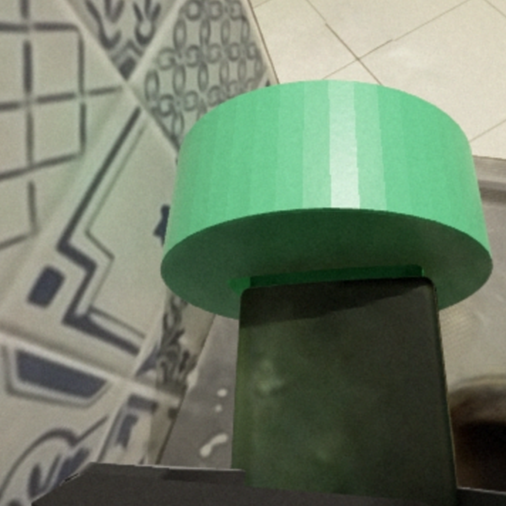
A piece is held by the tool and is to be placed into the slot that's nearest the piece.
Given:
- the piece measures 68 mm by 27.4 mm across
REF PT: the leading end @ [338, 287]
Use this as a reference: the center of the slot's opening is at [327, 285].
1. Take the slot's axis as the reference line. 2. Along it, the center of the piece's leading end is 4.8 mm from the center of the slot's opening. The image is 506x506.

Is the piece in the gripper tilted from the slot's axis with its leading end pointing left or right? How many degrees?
0°
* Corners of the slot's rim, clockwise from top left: [220, 277], [423, 261], [424, 292], [248, 305]
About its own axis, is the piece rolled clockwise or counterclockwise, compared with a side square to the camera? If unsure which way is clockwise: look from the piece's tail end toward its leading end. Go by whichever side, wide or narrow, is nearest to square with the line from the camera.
Counterclockwise
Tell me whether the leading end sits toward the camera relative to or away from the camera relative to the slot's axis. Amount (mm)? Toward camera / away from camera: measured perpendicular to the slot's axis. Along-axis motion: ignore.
10.7 mm toward
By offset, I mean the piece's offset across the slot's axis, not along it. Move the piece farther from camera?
Yes
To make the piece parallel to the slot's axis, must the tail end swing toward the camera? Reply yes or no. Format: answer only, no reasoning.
Yes
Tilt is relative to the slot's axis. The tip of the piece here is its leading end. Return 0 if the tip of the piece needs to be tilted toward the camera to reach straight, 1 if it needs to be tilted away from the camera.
1
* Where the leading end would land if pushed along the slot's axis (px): [338, 275]
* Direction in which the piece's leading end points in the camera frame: [-0.02, -0.90, 0.44]
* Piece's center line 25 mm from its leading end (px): [340, 360]
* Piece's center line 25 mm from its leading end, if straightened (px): [340, 359]
